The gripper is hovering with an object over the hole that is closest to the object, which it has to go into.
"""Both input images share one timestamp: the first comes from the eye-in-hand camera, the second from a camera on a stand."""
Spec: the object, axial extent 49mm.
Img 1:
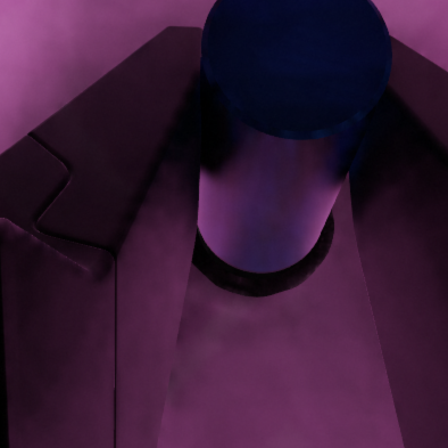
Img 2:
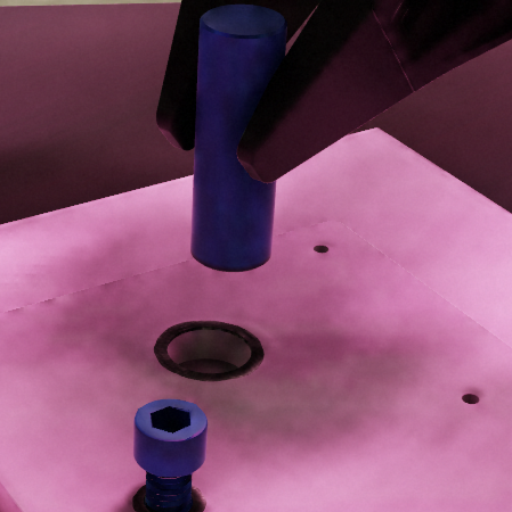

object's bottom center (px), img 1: (259, 208)
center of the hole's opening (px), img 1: (256, 218)
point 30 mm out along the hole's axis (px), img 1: (270, 149)
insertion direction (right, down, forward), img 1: [-0.02, 0.48, 0.88]
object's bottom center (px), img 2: (230, 253)
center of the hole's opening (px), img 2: (209, 349)
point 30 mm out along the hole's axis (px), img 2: (215, 221)
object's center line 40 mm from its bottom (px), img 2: (241, 67)
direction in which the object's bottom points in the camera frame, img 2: [0.00, 0.86, 0.51]
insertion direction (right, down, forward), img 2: [0.00, 0.86, 0.52]
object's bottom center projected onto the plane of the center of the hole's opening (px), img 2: (226, 341)
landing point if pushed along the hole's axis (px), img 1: (250, 250)
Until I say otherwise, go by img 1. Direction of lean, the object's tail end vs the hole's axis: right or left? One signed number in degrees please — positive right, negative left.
0
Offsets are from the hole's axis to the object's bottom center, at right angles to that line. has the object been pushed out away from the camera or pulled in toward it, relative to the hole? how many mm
pulled in toward the camera, 5 mm
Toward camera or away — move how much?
5 mm away from the camera.
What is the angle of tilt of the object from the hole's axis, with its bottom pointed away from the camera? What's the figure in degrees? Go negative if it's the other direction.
0
